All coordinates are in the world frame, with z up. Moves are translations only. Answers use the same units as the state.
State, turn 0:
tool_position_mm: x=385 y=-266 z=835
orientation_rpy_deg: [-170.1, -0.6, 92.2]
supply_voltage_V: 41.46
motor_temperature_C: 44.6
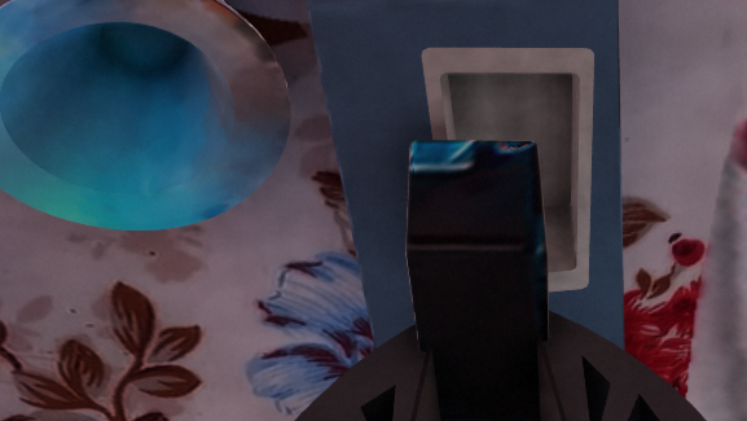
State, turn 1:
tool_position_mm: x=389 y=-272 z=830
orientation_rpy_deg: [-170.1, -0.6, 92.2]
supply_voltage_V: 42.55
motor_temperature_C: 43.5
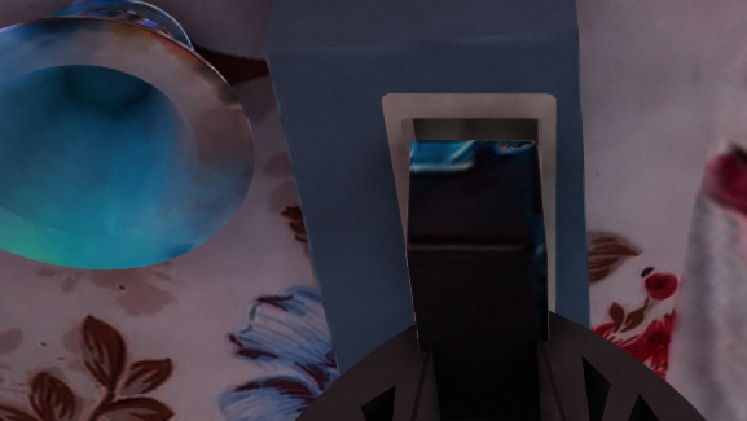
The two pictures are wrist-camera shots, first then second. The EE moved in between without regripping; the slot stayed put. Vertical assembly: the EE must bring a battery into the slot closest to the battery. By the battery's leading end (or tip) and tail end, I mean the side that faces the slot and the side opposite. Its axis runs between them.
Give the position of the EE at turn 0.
x=385 y=-266 z=835
